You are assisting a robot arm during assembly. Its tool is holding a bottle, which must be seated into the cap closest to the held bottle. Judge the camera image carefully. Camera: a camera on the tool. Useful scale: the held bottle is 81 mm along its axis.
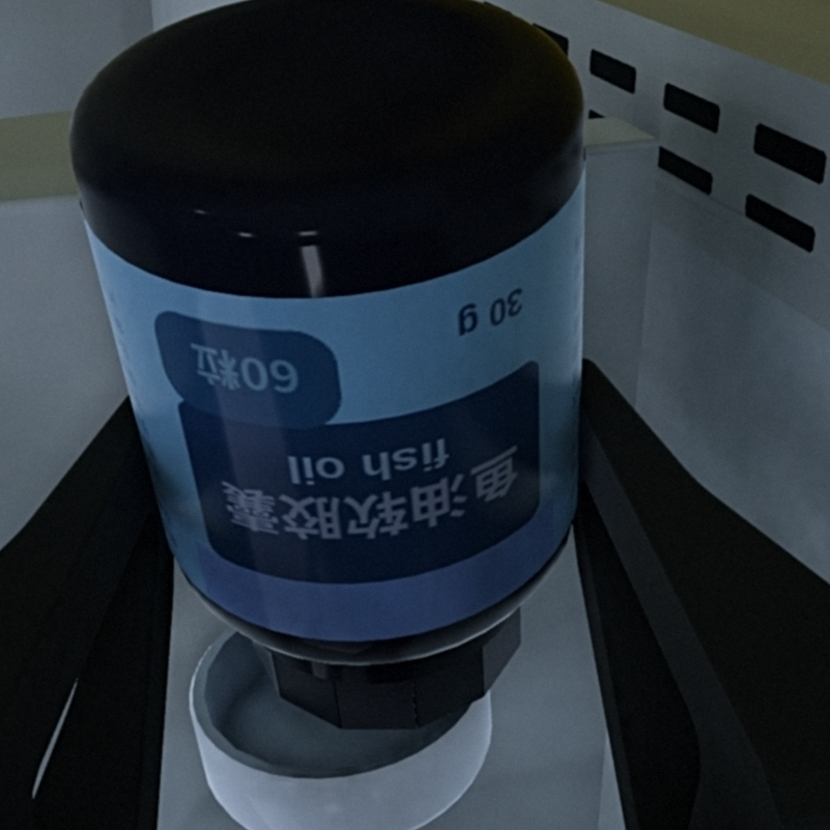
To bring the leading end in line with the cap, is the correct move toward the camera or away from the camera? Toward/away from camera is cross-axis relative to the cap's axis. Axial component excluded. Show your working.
Leading end at (389, 619), cap at (339, 669)
Gap along the axis ≈ 10.7 mm
Pushed straight in, it lands at (396, 679)
Its miss has a component of 18.8 px toward the camera
Scale that way ≈ 4.67 px/mm
Offset = 18.8 / 4.67 = 4.0 mm
Answer: away
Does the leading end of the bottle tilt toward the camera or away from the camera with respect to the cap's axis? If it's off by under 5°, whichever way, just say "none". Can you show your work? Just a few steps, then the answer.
Leading end at (389, 619)
50 mm back along its center line: (355, 326)
If it were straight, that would be at (348, 288)
The difference has a component of 32.4 px toward the camera
At about 3.51 px/mm, that's 32.4 / 3.51 = 9.2 mm
Its back end leans asin(9.2 / 50) = 11° that way, so its leading end points away from the camera
Answer: away
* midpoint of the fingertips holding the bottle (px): (365, 409)
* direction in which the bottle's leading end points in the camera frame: [0.05, 0.79, 0.61]
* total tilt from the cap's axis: 11°
